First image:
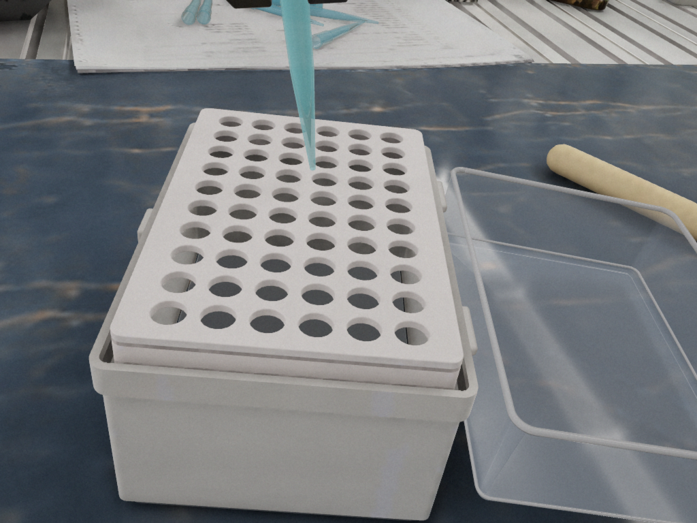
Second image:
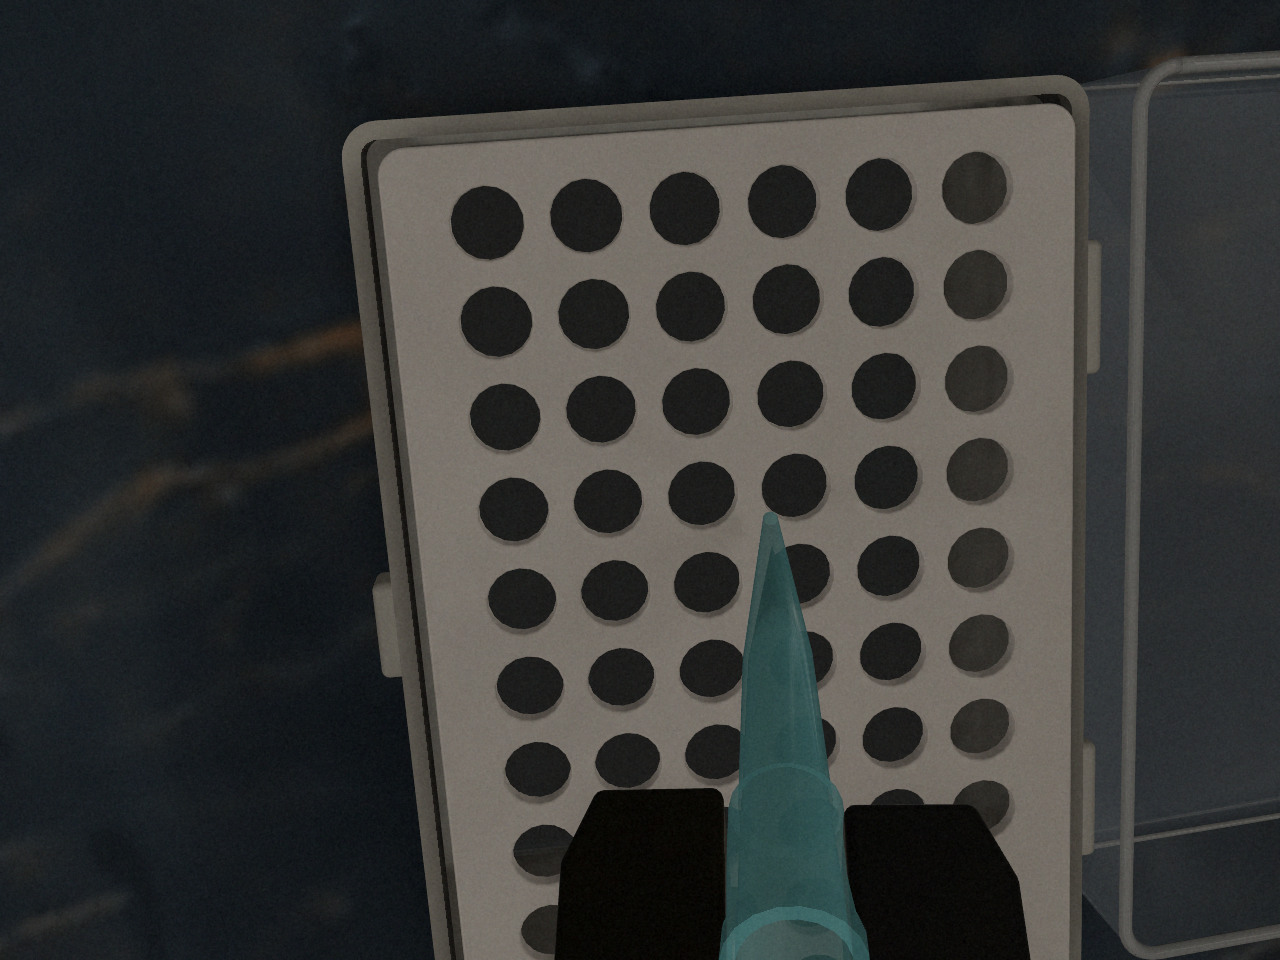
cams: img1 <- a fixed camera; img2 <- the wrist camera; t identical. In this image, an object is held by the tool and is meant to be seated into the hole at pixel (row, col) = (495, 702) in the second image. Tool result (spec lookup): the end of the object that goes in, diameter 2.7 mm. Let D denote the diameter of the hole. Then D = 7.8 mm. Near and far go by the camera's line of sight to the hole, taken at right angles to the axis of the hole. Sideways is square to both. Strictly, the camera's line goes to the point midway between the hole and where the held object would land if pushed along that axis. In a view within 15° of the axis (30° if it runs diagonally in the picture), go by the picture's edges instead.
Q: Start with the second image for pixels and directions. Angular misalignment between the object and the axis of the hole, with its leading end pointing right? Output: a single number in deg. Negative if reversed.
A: 12
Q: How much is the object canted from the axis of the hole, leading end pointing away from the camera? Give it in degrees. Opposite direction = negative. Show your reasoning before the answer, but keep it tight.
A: Leading end at (770, 518)
50 mm back along its center line: (784, 783)
If it were straight, that would be at (889, 691)
The difference has a component of 32.7 px away from the camera
At about 12.32 px/mm, that's 32.7 / 12.32 = 2.7 mm
Its rear end leans asin(2.7 / 50) = 3° that way, so its leading end points towards the camera
So: -3
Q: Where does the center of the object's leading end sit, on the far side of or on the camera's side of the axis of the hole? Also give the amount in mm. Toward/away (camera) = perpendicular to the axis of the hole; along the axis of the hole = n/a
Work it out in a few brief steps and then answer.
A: The second image: leading end at (770, 518), hole at (702, 495)
The first image: leading end at (312, 168), hole at (288, 175)
Let g be the gap along the axis, d the offset away from the second image's camera, and s the offset to the right in the second image
s ≈ 5.1 mm
In the second image it looks 5.6 mm out along the axis: 0.27 g + 0.96 d - 0.06 s = 5.6
In the first image it looks 2.4 mm out along the axis: 0.87 g - 0.45 d + 0.21 s = 2.4
Solving: g = 4.1 mm, d = 5.0 mm
So: far side, 5.0 mm
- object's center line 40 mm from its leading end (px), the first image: (298, 37)
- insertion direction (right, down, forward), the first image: [-0.11, 0.80, 0.60]
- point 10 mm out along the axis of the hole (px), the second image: (714, 518)
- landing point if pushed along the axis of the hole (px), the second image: (763, 508)
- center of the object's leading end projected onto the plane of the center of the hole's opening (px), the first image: (311, 181)
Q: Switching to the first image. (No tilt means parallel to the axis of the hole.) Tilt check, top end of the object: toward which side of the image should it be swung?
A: Right
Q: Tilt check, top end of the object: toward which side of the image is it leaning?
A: Left
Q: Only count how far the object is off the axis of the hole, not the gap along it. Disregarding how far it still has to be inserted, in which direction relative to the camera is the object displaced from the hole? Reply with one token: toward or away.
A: toward
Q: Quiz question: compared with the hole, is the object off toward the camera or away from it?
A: Toward it
